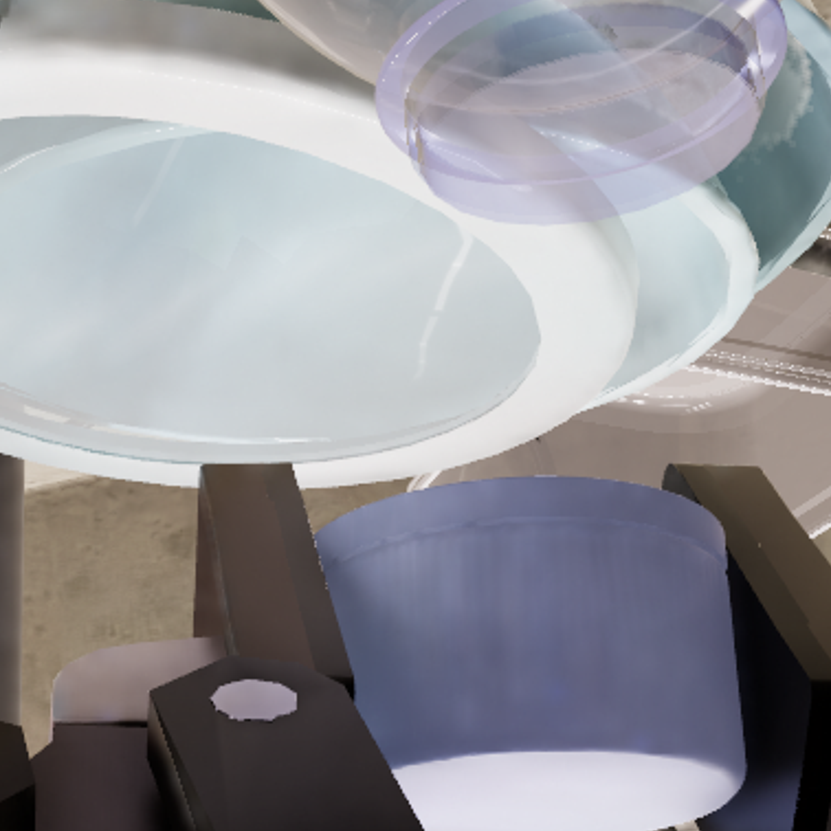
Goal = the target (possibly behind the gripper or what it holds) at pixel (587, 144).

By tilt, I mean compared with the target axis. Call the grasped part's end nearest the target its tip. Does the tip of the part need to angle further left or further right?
Further left

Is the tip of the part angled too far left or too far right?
Too far right

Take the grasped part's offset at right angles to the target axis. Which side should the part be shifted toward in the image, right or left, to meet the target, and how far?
Right, 10.0 mm

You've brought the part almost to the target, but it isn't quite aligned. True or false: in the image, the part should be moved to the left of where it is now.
False

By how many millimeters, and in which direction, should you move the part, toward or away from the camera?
4.4 mm toward the camera

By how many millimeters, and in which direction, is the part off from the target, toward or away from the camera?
4.4 mm away from the camera

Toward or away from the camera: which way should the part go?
Toward the camera
